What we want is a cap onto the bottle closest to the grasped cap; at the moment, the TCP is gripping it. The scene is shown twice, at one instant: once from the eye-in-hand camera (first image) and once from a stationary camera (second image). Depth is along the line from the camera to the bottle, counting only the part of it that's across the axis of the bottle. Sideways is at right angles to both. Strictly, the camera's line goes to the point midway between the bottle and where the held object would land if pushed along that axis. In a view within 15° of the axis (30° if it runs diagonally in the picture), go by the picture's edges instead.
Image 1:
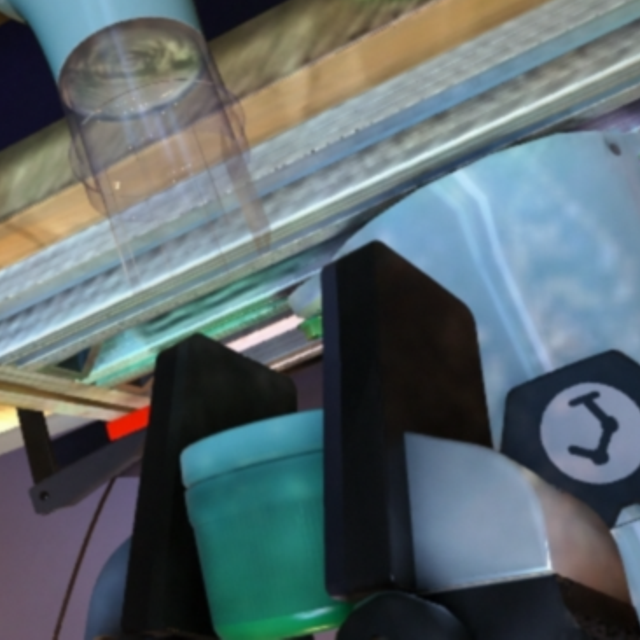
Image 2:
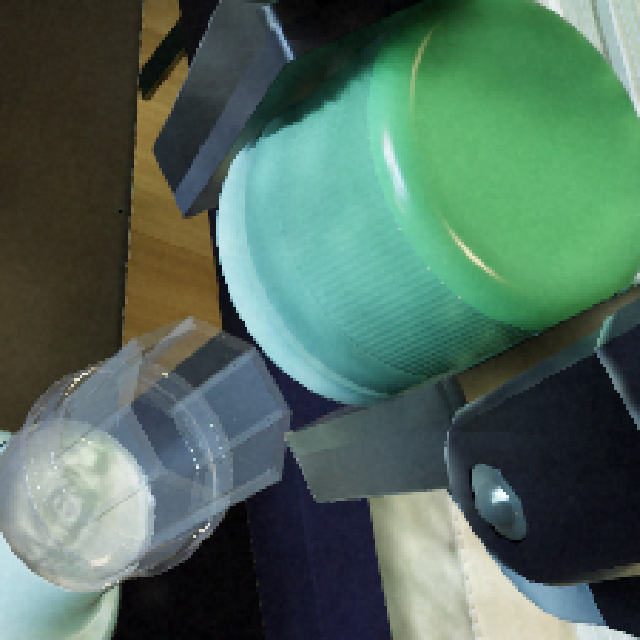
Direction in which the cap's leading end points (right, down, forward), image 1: [-0.20, -0.92, 0.34]
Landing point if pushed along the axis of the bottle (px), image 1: (220, 249)
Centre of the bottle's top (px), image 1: (200, 262)
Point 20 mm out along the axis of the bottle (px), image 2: (329, 324)
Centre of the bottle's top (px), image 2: (208, 409)
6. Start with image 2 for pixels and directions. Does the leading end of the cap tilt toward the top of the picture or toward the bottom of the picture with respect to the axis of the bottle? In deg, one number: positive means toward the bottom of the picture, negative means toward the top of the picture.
-5
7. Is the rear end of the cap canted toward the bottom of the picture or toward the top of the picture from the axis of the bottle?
Down
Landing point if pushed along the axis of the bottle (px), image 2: (194, 377)
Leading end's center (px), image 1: (287, 433)
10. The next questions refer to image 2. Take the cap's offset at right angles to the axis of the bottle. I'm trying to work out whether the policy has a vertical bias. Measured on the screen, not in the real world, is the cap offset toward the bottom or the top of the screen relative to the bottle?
Top
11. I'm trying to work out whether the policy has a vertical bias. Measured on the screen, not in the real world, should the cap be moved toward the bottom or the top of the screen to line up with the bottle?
Bottom
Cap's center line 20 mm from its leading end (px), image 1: (326, 614)
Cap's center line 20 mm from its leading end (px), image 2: (530, 149)
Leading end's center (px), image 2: (349, 259)
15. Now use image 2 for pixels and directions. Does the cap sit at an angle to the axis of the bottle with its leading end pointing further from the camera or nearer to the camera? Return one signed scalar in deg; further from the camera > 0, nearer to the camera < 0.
+6
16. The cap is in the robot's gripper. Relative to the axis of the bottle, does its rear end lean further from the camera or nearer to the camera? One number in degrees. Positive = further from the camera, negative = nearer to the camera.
-6
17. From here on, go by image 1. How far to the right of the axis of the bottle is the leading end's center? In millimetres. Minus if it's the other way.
+3.0
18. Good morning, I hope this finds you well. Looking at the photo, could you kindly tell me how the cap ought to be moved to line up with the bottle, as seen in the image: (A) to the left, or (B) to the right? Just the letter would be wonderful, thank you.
A
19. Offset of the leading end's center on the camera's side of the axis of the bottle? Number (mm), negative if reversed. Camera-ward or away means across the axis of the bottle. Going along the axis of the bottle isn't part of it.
+1.9
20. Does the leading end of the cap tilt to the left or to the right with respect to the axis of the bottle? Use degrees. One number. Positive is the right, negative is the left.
+8
